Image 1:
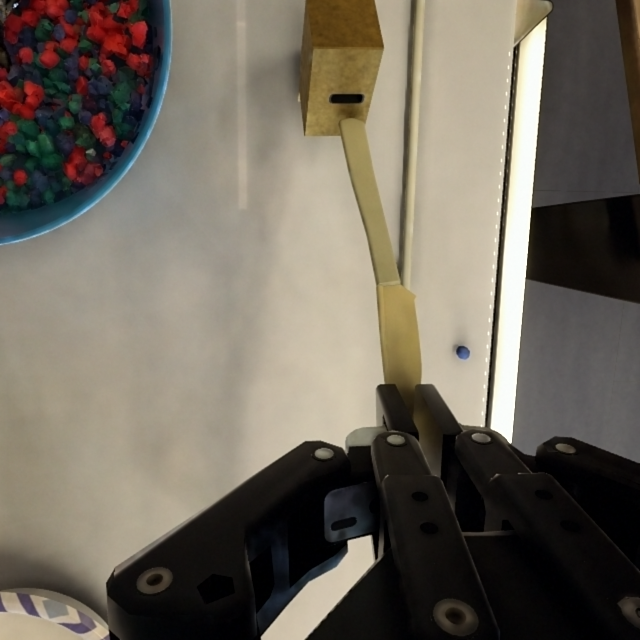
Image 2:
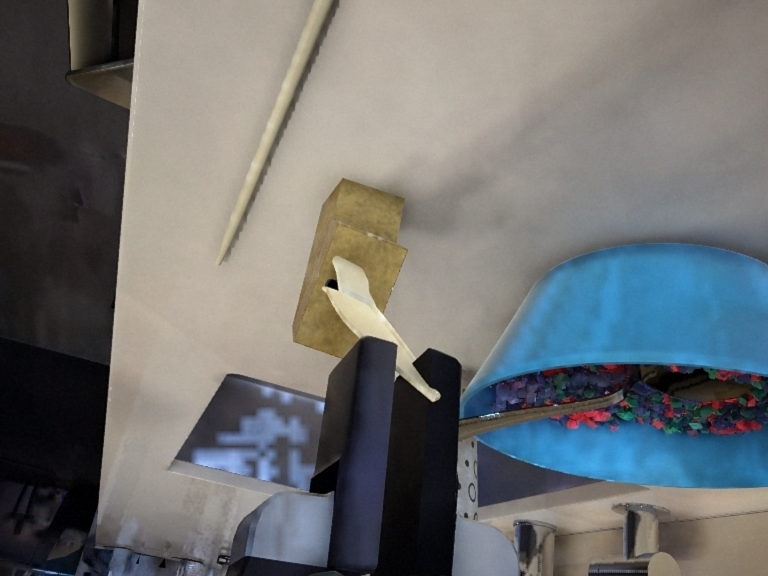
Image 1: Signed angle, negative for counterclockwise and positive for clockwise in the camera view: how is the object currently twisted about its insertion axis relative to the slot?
6°
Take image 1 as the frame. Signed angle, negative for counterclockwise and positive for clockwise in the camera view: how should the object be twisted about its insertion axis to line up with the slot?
-6°
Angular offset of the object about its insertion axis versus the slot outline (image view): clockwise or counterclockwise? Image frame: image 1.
clockwise
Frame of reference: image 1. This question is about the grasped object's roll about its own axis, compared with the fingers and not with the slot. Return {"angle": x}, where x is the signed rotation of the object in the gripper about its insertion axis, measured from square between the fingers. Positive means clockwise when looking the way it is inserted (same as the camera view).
{"angle": 11}
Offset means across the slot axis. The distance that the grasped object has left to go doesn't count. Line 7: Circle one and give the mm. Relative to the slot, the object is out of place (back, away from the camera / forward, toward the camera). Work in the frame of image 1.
Back, away from the camera, 10 mm
